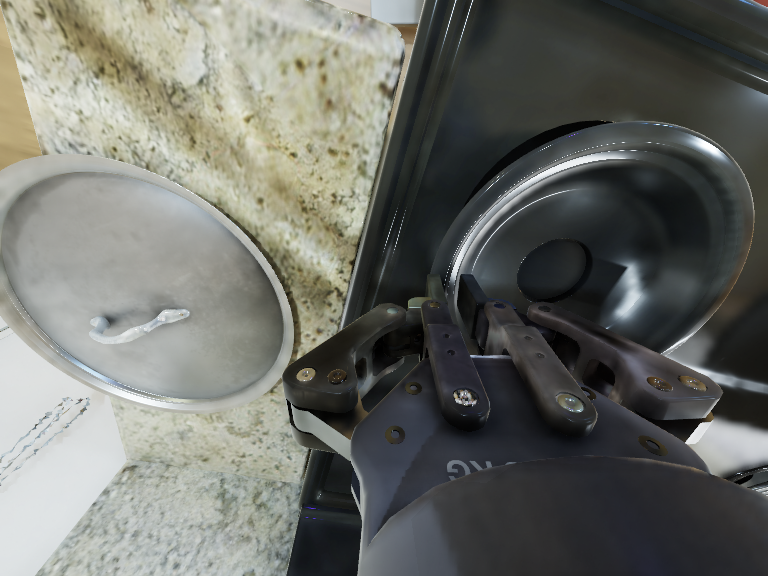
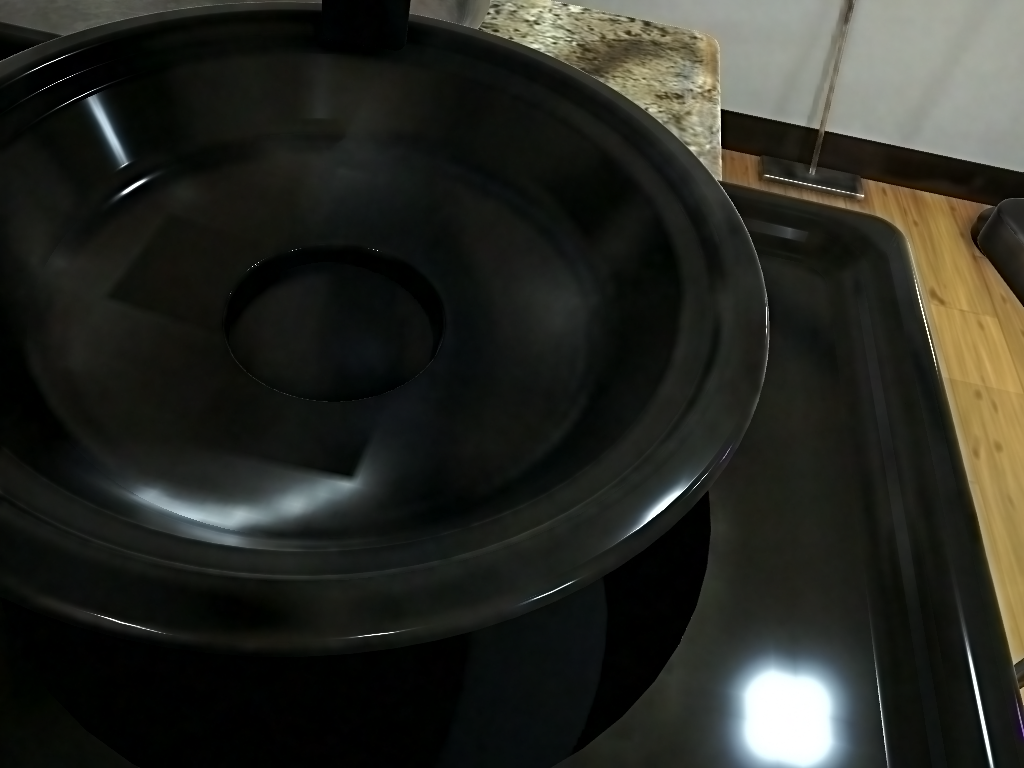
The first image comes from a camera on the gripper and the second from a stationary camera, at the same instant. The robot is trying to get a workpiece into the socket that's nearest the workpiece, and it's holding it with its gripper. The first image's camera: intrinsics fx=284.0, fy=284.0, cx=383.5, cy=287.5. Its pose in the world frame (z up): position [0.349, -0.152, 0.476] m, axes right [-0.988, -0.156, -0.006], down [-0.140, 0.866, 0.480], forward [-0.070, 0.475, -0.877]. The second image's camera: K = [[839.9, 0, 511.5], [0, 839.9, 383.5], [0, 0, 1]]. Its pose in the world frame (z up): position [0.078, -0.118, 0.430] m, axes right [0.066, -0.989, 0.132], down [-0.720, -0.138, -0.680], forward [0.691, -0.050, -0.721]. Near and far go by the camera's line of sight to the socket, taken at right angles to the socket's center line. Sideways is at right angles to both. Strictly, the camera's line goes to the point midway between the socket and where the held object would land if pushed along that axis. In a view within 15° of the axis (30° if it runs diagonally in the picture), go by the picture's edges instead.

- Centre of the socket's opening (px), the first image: (556, 244)
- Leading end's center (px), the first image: (550, 270)
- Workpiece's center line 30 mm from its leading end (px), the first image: (576, 290)
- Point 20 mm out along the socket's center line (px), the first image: (571, 254)
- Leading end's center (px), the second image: (336, 330)
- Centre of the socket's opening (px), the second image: (376, 453)
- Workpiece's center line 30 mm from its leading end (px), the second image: (335, 227)
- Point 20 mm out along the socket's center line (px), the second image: (377, 398)
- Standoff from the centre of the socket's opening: 26.1 mm
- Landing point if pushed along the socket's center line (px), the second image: (338, 404)
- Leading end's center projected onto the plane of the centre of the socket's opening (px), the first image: (533, 256)

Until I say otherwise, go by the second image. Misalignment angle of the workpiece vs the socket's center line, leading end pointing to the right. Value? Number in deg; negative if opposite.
-0.7

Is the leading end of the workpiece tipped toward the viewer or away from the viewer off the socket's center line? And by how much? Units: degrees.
Away, 1.3°

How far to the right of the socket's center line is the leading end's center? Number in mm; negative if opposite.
-9.2

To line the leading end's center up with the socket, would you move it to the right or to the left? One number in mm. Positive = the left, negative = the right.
-9.2

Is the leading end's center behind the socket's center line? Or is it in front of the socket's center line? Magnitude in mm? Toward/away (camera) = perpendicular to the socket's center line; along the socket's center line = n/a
Behind, 15.8 mm

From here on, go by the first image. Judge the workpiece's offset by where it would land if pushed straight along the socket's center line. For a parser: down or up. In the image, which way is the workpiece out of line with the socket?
down

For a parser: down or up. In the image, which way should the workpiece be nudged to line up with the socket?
up
